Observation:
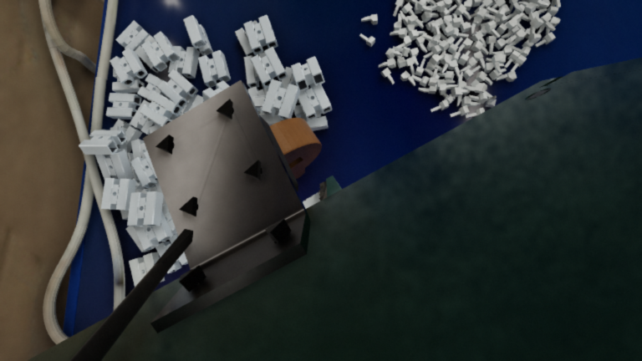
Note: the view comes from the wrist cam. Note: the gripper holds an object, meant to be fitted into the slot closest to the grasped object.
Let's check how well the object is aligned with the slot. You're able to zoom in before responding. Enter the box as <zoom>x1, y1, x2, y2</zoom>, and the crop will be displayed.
<zoom>240, 110, 360, 230</zoom>
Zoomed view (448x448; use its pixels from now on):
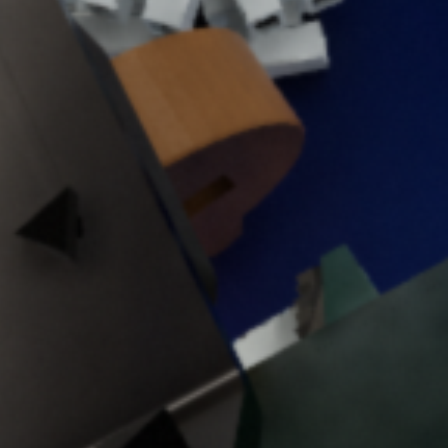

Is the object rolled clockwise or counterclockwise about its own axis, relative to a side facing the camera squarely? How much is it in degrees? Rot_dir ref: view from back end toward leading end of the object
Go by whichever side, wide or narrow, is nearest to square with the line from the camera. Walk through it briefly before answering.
Across its leading end, its midline runs from (203, 365) to (322, 296)
Square to the camera, that would run from (200, 363) to (324, 299)
So it's rolled about 9° counterclockwise
Answer: 9° counterclockwise

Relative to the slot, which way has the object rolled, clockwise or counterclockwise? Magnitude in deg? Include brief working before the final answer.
Across its leading end, its midline runs from (203, 365) to (322, 296)
Matched to the slot, that would run from (203, 365) to (323, 296)
So it's rolled about 2° counterclockwise
Answer: 2° counterclockwise

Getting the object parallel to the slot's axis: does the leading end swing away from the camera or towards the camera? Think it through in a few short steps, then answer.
If it were straight, the object would be seen about 81° from end-on
It's seen about 74° from end-on
Its back end leans 81 - 74 = 7° towards the camera, so its leading end points away from the camera
Answer: towards

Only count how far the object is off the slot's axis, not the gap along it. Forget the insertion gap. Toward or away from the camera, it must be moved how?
Away from the camera

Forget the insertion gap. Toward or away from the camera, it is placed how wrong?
Too much toward the camera

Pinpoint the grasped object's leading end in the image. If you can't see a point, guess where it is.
(263, 331)

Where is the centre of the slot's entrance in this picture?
(172, 220)

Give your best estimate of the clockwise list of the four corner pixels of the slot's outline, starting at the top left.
(105, 256), (224, 174), (236, 185), (123, 263)

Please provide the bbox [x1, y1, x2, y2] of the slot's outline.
[105, 174, 236, 263]

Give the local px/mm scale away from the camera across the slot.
1.8

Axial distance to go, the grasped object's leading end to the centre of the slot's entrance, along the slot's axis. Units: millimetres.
22.6 mm

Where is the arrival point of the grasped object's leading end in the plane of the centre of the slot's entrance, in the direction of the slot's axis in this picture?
(180, 203)
